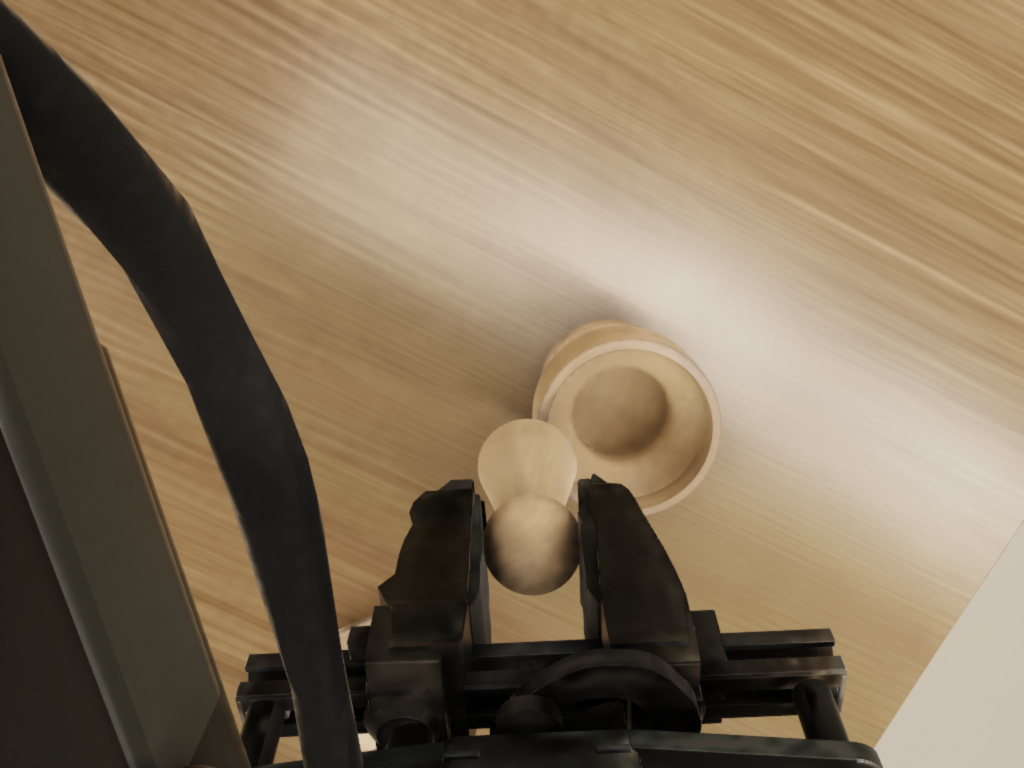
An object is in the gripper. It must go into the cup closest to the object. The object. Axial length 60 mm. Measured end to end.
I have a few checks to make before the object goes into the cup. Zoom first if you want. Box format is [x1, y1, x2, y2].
[240, 150, 800, 710]
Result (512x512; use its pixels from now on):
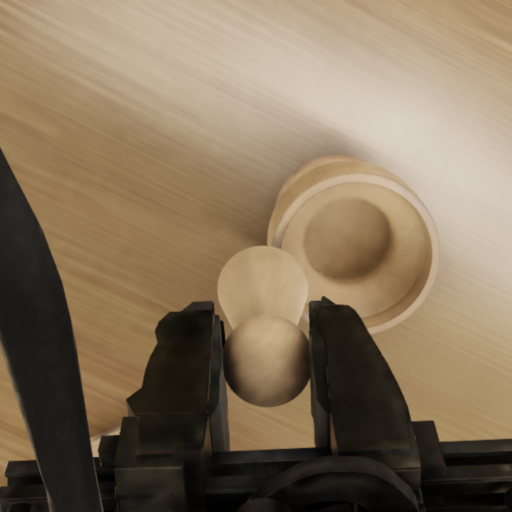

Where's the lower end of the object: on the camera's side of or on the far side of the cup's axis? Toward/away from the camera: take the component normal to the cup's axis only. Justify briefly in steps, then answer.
Leading end at (262, 289), cup at (355, 256)
Gap along the axis ≈ 5.2 mm
Pushed straight in, it lands at (262, 283)
Its miss has a component of 4.1 px away from the camera
Scale that way ≈ 3.42 px/mm
Offset = 4.1 / 3.42 = 1.2 mm
Answer: Far side

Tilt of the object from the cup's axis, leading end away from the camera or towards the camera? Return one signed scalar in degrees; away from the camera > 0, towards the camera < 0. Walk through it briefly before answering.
If it were straight, the object would be seen about 17° from end-on
It's seen about 19° from end-on
Its rear end leans 19 - 17 = 2° away from the camera, so its leading end points towards the camera
Answer: -2

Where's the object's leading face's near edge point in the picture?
(251, 246)

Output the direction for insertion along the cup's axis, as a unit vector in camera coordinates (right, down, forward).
[0.00, -0.21, 0.98]

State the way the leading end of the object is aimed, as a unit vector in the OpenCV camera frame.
[-0.01, -0.23, 0.97]

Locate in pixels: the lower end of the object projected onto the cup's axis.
(358, 261)

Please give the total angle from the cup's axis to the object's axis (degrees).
1
